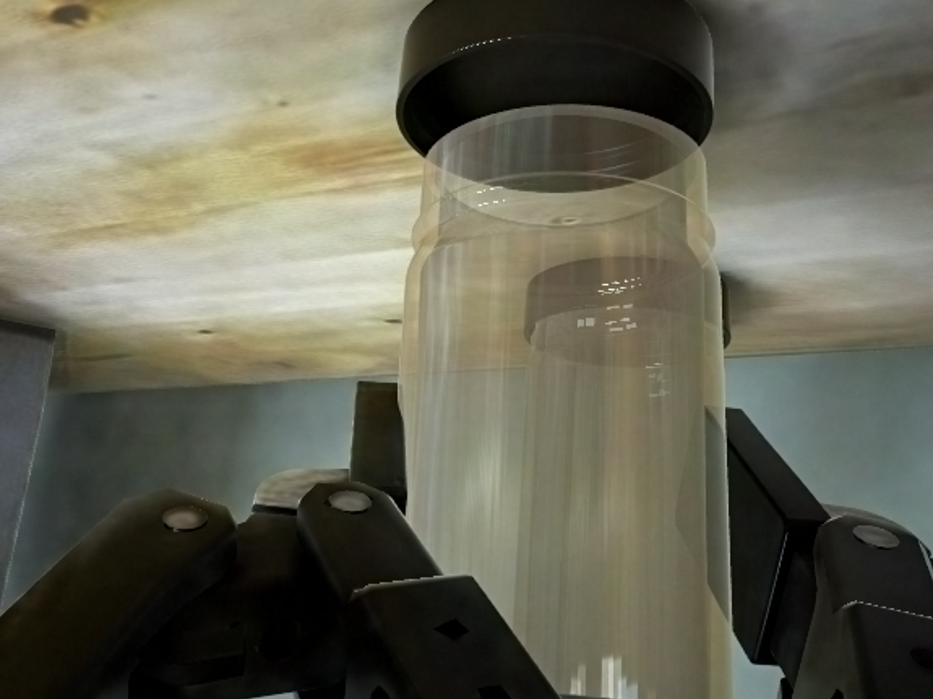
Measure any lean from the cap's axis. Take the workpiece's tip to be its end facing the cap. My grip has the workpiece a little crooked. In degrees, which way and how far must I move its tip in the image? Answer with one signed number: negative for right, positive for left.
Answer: -2°
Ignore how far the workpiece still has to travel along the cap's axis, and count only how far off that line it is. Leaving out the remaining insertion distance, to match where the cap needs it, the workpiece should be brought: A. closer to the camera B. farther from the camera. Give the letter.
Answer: A
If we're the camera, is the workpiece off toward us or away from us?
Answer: away from us
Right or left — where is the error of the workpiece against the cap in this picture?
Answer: Right
